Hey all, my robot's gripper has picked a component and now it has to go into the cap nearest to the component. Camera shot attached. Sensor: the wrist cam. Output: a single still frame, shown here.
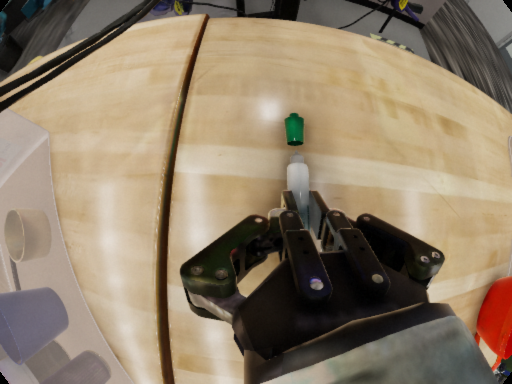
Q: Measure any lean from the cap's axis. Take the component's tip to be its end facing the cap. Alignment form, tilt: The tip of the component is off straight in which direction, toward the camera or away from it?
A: The tip is off straight by 11° away from the camera.
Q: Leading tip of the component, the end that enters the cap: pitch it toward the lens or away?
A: Toward the lens
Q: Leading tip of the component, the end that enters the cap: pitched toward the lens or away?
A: Away
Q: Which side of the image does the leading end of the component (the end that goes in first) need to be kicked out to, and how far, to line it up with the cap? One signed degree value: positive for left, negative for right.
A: -2°
